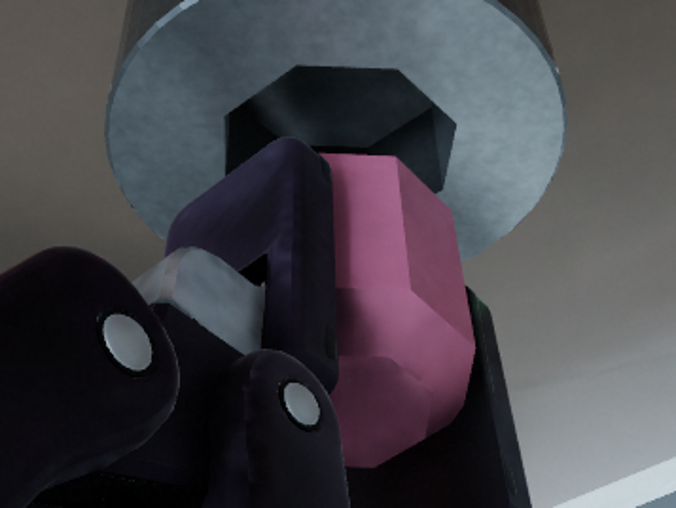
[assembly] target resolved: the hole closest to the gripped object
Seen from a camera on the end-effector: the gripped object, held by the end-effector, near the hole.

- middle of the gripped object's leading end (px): [342, 238]
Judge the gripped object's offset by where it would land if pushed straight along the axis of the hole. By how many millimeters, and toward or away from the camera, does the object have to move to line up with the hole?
3 mm toward the camera.
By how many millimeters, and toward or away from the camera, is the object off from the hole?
3 mm away from the camera.
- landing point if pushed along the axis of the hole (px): [339, 170]
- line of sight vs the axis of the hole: 45°
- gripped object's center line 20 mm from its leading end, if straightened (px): [347, 366]
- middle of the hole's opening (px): [338, 154]
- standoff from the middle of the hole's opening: 1.3 cm
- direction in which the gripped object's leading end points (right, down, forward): [-0.04, -0.58, 0.81]
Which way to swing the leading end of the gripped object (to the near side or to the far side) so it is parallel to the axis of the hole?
near side
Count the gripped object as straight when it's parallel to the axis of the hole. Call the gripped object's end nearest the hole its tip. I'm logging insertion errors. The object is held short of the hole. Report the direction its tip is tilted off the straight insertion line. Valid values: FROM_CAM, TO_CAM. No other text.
FROM_CAM
